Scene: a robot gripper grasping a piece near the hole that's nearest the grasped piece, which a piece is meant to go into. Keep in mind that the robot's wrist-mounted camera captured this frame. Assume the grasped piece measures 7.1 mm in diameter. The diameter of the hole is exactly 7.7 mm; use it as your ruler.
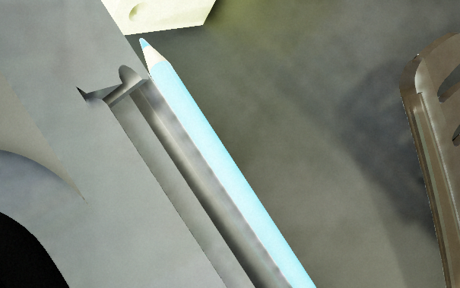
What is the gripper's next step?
Tilt the piece's tail end 7 deg right and 11 deg to the far side, pivoting on its leading end. Move the piece 5.3 mm right and 3.0 mm to the near side. Then slide it straight in.
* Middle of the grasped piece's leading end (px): (140, 38)
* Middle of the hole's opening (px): (138, 12)
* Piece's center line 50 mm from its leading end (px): (214, 153)
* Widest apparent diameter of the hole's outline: 24 px
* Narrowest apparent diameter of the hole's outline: 14 px
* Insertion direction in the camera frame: [-0.63, -0.71, 0.30]
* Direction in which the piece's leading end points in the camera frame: [-0.49, -0.74, 0.46]
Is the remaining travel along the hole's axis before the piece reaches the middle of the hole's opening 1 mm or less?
No
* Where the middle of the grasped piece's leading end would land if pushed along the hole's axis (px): (130, 27)
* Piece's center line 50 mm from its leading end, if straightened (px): (239, 148)
